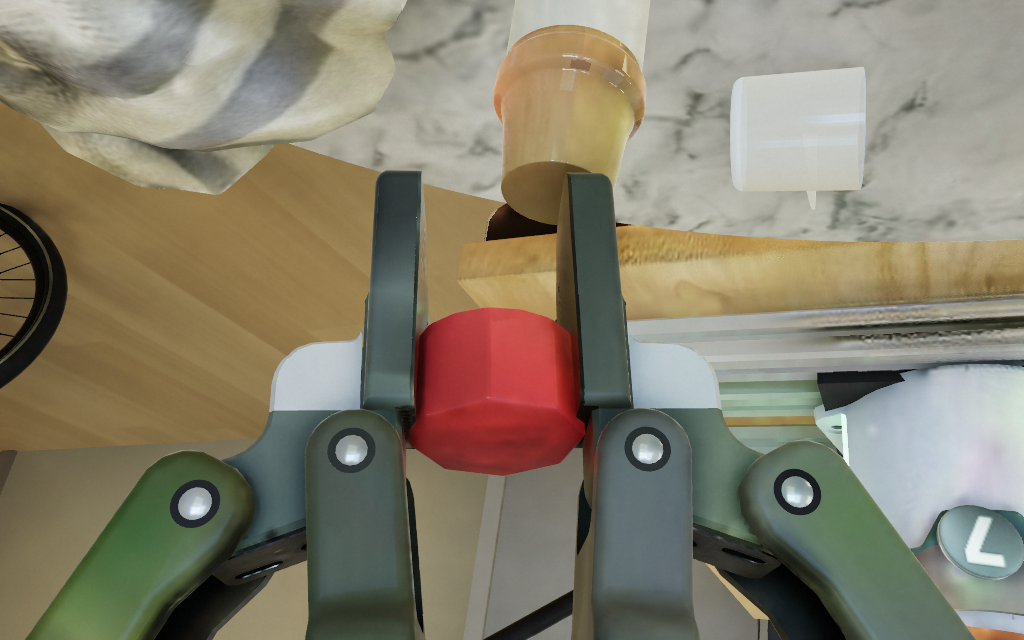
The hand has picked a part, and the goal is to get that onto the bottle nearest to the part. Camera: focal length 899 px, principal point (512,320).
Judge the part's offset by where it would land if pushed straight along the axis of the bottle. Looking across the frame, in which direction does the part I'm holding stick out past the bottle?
To the left.

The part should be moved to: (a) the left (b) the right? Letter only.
b

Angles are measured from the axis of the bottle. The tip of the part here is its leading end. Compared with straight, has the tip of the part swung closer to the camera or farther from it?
farther

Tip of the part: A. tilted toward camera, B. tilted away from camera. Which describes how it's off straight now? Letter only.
B

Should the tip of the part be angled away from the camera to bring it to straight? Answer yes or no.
no

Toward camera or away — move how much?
1.3 mm away from the camera.

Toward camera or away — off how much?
1.3 mm toward the camera.

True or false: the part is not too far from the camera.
True

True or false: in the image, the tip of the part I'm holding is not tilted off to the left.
False

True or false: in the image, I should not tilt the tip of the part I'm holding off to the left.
True
